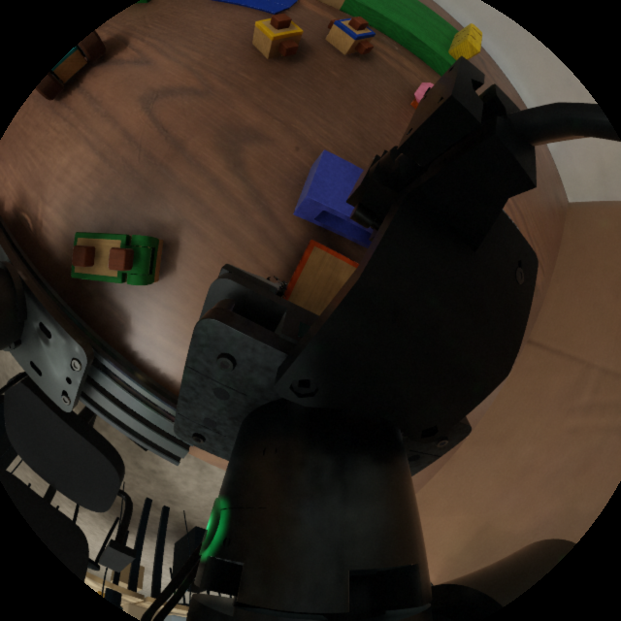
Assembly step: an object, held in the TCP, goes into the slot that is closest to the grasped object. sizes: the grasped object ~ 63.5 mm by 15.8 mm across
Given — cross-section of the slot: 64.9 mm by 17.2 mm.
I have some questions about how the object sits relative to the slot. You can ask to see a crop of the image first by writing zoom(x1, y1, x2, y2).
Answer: zoom(260, 160, 430, 330)
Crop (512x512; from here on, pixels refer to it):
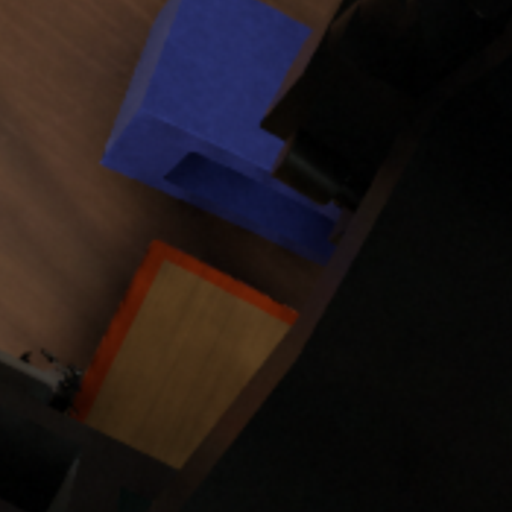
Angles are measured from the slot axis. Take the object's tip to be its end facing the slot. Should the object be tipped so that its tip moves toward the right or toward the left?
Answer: Its tip should move toward the left.
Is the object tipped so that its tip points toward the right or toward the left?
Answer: Its tip points toward the right.
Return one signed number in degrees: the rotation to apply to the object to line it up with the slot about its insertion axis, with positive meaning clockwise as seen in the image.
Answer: 9.6
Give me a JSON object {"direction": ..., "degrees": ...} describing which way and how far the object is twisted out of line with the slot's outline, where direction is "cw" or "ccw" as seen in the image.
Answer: {"direction": "ccw", "degrees": 9.6}
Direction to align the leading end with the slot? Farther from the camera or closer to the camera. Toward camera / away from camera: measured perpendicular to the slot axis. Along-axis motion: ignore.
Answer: closer
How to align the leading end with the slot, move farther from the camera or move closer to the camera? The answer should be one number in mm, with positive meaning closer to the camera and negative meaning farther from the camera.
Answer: 7
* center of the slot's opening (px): (299, 223)
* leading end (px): (270, 309)
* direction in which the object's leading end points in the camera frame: [0.42, -0.90, 0.11]
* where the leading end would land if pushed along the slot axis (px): (289, 234)
